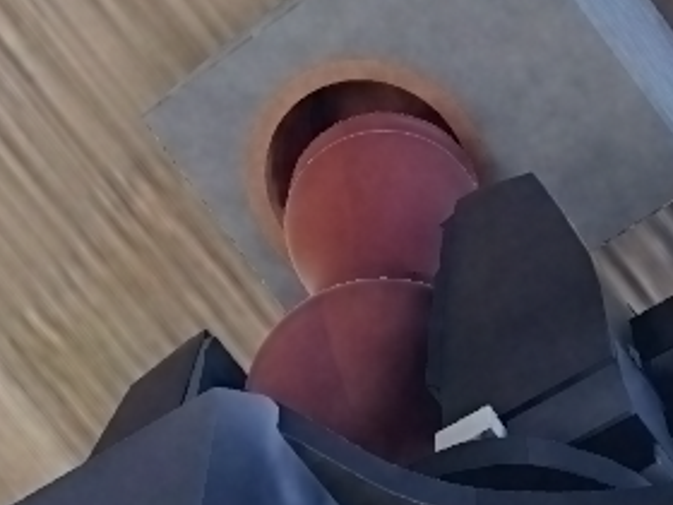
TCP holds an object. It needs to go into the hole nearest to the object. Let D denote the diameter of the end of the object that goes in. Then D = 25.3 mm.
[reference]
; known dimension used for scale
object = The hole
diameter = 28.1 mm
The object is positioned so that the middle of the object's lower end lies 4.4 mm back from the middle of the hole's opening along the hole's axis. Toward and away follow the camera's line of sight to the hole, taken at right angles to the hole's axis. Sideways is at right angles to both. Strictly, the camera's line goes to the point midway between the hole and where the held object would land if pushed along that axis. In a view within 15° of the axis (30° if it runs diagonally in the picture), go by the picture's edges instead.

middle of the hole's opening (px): [366, 181]
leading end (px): [384, 195]
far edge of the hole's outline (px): [316, 263]
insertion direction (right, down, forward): [0.23, -0.18, 0.96]
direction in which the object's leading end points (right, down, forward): [0.03, -0.33, 0.94]
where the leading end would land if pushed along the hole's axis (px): [390, 184]
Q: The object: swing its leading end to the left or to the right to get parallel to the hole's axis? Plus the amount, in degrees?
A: right, 14.2°
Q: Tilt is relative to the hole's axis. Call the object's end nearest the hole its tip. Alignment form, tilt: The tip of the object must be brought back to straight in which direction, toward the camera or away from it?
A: The tip must be brought back 2.1° away from the camera.
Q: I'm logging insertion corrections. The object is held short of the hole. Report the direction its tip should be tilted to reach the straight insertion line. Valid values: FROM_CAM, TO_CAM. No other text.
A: FROM_CAM
